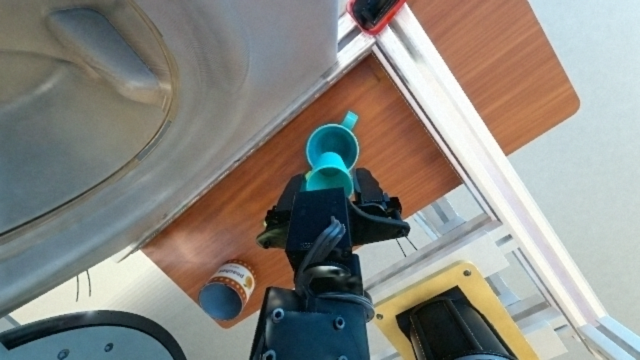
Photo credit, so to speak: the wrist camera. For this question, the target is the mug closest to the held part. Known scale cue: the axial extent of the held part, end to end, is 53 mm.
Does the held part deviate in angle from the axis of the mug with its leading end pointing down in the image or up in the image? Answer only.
Up
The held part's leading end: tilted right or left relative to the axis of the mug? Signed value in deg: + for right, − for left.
-2.2
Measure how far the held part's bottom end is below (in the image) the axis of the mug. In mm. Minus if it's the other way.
14.2
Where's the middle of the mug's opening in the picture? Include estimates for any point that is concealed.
(332,151)
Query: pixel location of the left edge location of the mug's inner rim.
(307,151)
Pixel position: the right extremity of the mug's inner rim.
(356,151)
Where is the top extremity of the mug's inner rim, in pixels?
(332,125)
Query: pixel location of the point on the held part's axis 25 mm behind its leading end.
(329,174)
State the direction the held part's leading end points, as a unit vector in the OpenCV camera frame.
[0.04, -0.44, 0.90]
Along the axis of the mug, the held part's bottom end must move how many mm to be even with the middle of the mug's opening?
Can't tell exactly when looking along the axis: roughly 0 to 16 mm. A look from the side would help.
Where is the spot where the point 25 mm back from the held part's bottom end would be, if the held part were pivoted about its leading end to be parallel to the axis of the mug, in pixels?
(328,169)
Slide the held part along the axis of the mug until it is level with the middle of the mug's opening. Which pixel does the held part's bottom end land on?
(329,163)
